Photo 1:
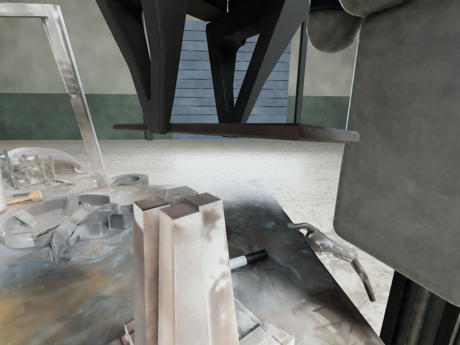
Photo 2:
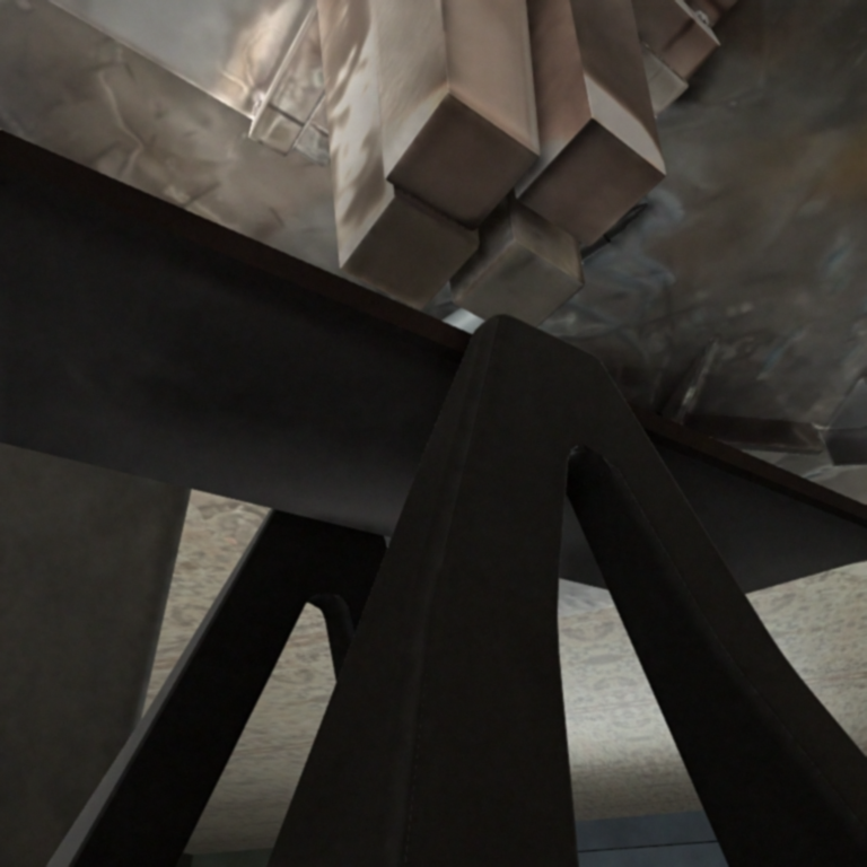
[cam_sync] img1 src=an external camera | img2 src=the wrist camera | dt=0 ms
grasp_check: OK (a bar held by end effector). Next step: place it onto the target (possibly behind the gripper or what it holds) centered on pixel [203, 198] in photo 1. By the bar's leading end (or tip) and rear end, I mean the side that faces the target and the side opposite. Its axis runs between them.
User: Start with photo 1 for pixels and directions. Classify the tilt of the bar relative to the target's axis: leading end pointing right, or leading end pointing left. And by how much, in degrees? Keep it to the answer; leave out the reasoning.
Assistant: Left, 4 degrees

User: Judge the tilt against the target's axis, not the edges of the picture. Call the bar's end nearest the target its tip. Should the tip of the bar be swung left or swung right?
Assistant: It should be swung right.

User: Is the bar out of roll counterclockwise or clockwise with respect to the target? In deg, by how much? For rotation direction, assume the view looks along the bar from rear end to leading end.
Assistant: Counterclockwise, 1 degree

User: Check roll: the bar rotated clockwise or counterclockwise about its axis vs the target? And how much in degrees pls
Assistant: Counterclockwise, 1 degree

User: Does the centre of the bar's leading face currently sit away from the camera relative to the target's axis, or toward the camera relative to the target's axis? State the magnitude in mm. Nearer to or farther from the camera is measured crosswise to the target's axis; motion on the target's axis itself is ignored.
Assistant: Toward, 0.8 mm

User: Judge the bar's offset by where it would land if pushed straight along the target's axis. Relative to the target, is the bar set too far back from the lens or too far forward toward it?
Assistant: Too far forward toward the lens, 0.8 mm.

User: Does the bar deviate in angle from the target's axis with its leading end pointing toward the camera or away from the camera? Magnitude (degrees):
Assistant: Toward, 7 degrees

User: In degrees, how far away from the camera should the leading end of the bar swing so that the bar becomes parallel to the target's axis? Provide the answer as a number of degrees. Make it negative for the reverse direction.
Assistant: 7
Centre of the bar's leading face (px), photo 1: [197, 134]
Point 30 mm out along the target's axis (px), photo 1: [201, 148]
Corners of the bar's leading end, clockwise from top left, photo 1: [112, 129], [168, 132], [365, 144], [296, 140]
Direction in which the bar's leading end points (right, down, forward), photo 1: [-0.06, 0.99, 0.15]
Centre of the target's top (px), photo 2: [408, 259]
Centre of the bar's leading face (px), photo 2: [424, 443]
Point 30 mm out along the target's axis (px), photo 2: [409, 404]
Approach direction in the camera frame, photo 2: [-0.03, -0.79, 0.61]
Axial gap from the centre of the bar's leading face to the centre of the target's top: 37.8 mm
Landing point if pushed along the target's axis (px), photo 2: [420, 250]
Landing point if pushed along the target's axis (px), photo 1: [199, 199]
